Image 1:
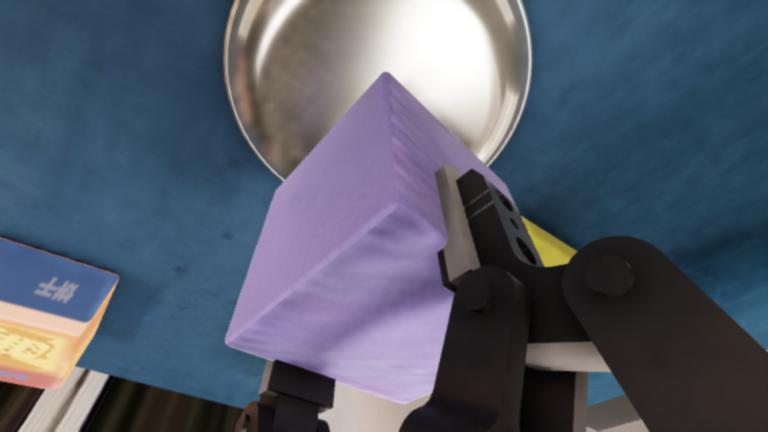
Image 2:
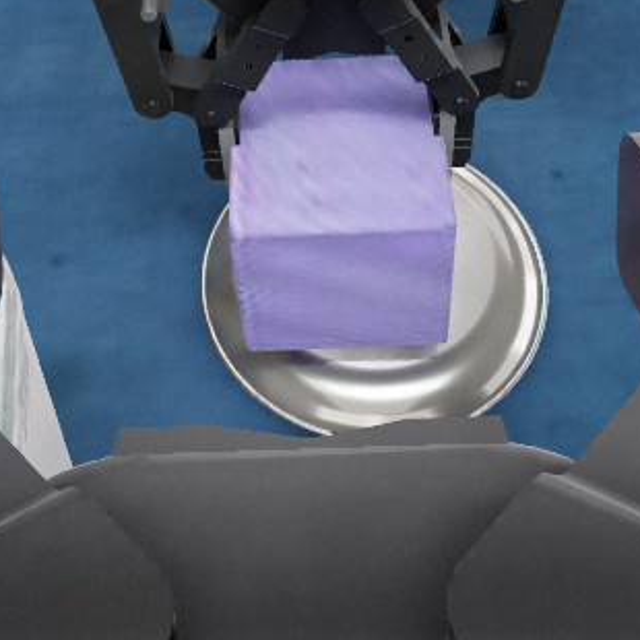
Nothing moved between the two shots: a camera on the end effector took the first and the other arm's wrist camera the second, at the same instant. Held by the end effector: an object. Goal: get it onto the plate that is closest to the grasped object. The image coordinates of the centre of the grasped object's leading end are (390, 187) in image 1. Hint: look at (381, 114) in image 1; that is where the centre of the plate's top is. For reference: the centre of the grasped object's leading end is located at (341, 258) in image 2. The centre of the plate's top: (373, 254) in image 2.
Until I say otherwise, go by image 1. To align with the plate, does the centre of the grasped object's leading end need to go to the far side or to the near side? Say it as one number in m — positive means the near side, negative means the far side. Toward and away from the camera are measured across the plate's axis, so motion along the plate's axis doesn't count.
+0.0219

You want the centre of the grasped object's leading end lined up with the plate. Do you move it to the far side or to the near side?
Near side

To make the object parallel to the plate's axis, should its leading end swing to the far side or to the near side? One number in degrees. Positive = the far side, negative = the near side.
0
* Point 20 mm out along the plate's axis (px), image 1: (382, 136)
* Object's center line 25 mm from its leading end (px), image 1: (393, 227)
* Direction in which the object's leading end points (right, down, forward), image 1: [-0.03, -0.67, 0.74]
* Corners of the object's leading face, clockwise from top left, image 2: (248, 183), (424, 176), (448, 345), (246, 353)
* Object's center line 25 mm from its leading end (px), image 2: (340, 219)
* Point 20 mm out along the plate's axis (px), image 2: (374, 225)
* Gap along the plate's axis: 0.0248 m
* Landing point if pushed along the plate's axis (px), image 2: (341, 294)
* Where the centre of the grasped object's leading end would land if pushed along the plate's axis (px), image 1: (388, 156)

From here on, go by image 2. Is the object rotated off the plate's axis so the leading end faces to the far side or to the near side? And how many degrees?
0 degrees
